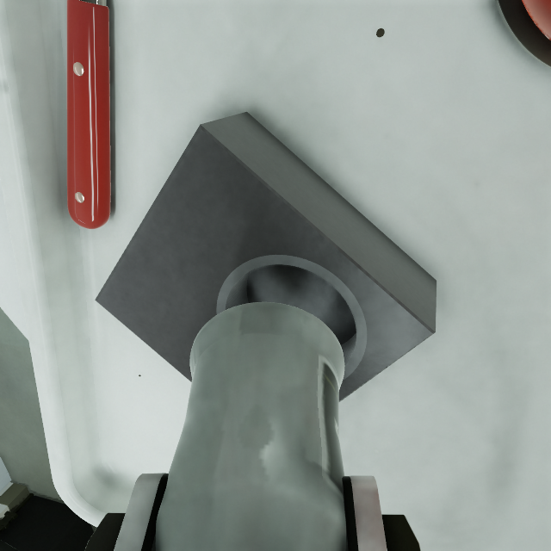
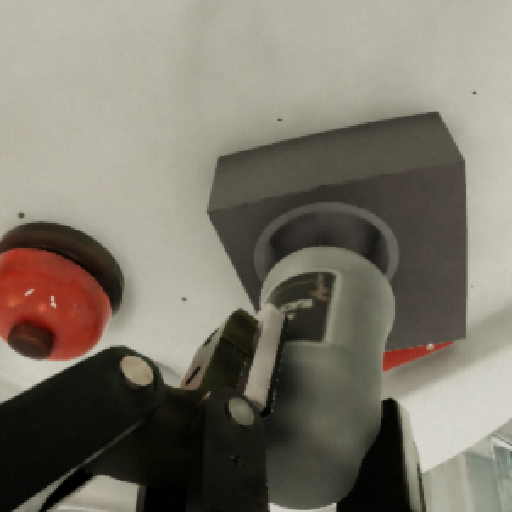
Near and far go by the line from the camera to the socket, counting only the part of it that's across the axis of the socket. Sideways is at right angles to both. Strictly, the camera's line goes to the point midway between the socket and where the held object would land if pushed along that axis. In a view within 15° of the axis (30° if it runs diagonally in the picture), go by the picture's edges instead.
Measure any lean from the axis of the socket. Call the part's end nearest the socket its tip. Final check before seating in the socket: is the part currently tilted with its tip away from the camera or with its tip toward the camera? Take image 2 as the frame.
It is tilted with its tip 15° away from the camera.

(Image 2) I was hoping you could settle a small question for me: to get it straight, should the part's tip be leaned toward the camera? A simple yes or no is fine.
Yes

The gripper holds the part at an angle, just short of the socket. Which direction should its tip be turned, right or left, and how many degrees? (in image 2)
Left, 8 degrees

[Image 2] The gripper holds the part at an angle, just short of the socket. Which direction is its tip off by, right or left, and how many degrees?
Right, 8 degrees

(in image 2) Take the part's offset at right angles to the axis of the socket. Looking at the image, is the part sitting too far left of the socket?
Yes

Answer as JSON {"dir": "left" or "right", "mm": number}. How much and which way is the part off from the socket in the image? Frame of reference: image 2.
{"dir": "left", "mm": 1}
